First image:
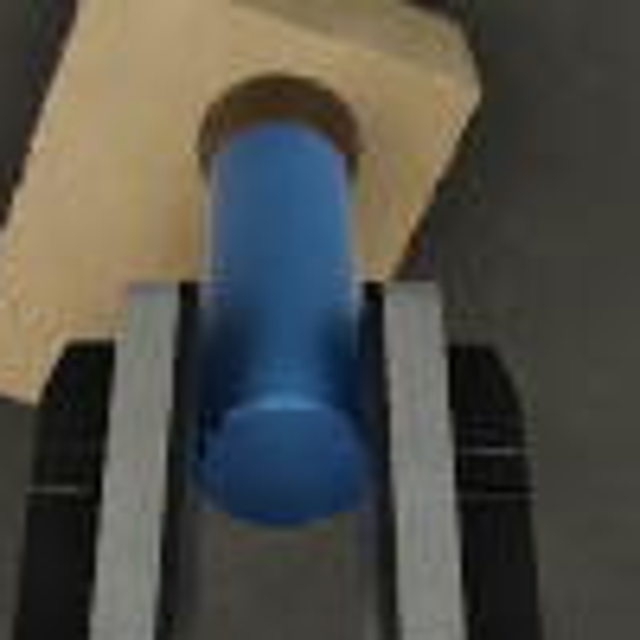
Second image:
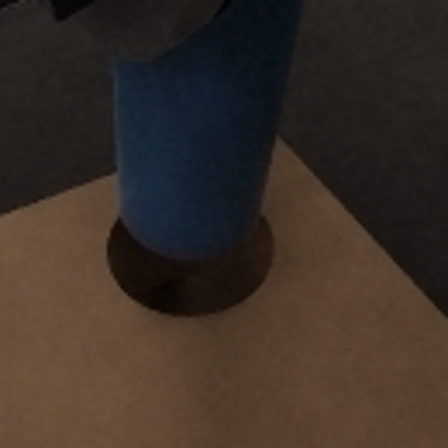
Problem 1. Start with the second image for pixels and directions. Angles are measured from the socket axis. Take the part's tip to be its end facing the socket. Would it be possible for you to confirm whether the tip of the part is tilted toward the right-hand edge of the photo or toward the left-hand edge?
It is tilted toward the left-hand edge.
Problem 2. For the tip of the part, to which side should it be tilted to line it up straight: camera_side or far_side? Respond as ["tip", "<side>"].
["tip", "camera_side"]
